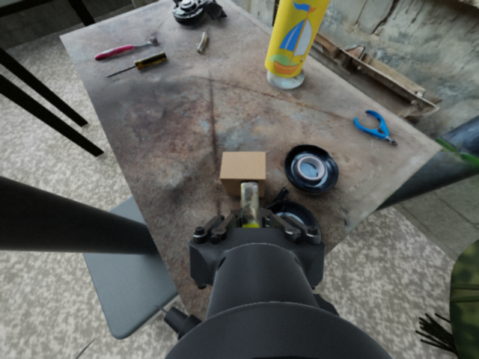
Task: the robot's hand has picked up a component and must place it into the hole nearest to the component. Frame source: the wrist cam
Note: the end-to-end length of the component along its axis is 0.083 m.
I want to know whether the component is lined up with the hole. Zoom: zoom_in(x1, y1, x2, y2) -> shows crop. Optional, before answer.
zoom_in(200, 150, 300, 250)
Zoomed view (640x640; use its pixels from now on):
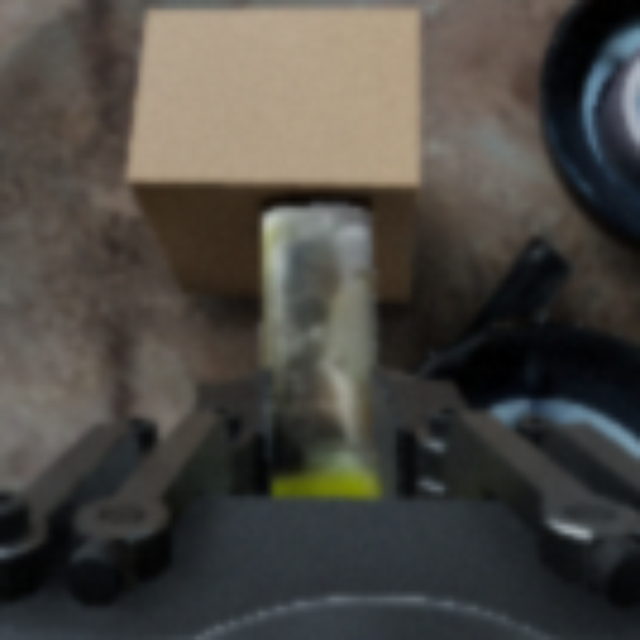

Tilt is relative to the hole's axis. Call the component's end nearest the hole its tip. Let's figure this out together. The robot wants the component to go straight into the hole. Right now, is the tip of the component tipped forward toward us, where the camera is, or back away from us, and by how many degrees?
Back away from us, 7 degrees.

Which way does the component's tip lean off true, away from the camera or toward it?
Away

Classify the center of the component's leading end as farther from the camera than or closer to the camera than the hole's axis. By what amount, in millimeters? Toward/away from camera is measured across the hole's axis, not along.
Hard to tell from this view: probably between 15.0 mm closer and 3.0 mm closer. A closer look or another angle would help.

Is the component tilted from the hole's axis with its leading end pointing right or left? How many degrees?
4 degrees left

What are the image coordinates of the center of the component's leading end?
(315, 216)

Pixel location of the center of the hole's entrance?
(315, 207)

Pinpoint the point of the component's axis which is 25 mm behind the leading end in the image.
(319, 316)

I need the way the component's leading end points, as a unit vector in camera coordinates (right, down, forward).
[0.00, -0.85, 0.52]

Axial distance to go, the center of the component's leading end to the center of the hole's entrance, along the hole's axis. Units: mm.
4.0 mm

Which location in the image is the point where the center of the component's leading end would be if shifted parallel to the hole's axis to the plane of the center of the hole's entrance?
(316, 199)

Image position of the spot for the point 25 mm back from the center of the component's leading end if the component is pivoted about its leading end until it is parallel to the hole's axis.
(310, 321)
